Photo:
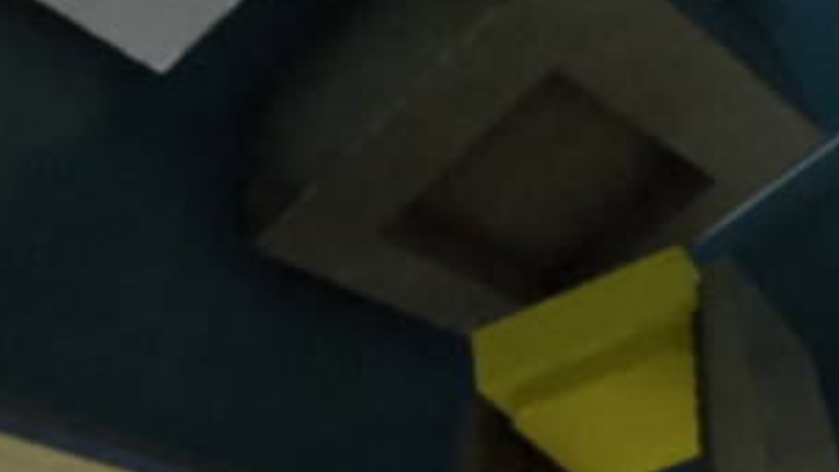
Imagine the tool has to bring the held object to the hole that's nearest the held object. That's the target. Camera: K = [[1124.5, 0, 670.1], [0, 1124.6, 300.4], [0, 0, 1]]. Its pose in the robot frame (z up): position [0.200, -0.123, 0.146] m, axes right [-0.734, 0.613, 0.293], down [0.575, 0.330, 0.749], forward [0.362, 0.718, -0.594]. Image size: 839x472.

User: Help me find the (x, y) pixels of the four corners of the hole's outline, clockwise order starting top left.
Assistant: [372, 234], [553, 66], [718, 181], [551, 317]
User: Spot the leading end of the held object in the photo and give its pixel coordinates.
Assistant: [622, 344]
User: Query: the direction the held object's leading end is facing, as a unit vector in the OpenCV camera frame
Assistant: [-0.18, -0.78, 0.60]
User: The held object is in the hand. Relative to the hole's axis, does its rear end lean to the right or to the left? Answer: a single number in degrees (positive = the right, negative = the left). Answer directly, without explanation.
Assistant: -6.5
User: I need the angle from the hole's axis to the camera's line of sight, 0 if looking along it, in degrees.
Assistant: 47.0 deg
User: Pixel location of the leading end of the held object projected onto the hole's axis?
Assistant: [586, 309]
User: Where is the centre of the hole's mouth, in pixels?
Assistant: [552, 207]
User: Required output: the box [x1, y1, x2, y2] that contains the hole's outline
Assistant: [372, 66, 718, 317]
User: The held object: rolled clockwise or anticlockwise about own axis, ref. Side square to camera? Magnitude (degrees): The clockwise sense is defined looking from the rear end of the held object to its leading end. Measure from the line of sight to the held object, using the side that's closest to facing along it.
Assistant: Anticlockwise, 18.9 deg
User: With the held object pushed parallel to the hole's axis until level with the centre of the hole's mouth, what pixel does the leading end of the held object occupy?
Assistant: [587, 244]
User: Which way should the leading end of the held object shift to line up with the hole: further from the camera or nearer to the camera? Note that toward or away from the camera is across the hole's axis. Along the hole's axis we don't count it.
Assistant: Nearer
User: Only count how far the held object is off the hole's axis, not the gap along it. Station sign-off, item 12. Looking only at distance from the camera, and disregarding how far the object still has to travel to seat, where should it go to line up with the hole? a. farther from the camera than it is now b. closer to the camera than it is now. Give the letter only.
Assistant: b
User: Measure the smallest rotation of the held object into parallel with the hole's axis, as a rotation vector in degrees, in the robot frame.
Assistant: [-4, -5, 0]
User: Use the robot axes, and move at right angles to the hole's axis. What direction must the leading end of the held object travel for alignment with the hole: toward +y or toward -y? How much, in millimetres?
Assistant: -y, 10.5 mm
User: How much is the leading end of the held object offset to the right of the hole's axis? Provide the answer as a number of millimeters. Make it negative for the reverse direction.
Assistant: +3.2
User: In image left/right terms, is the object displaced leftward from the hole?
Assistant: No
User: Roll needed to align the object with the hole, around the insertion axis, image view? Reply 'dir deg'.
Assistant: ccw 16.3
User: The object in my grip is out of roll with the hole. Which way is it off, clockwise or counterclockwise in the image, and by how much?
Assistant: Clockwise, by 16.3°.
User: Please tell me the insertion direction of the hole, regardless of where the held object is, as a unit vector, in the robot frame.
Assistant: [0.00, 0.00, -1.00]
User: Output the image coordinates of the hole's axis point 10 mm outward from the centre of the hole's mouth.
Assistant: [568, 256]
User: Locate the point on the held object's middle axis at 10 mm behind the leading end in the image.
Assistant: [633, 402]
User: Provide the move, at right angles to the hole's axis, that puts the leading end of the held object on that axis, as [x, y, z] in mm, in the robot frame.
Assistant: [-2.7, -10.5, 0.0]
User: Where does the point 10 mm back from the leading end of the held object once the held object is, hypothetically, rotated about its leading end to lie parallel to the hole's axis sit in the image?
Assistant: [641, 400]
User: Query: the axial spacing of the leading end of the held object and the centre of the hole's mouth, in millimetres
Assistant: 20.0 mm
